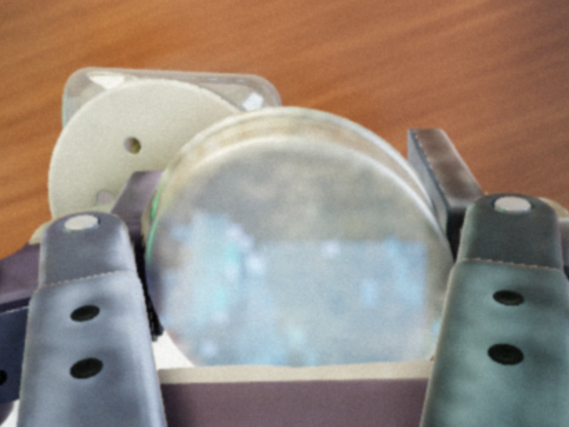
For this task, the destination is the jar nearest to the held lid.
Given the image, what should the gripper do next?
Swing the held lid's back end 3° right and 13° up in the image, pivoting on its leading end. Shift the held lid 21.4 mm left and 5.1 mm up in the image. Then push it straight on.
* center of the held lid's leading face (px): (296, 249)
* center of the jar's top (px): (167, 201)
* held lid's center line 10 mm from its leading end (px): (296, 283)
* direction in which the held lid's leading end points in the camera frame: [0.05, -0.38, 0.93]
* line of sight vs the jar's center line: 13°
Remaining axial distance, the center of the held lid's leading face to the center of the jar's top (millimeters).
Unclear when looking along the axis: probably 3 to 17 mm. A look from the side would help.
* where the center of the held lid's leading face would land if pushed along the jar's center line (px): (291, 229)
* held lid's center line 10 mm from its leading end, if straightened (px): (300, 268)
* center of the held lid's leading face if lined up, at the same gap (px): (158, 218)
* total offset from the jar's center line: 22.0 mm
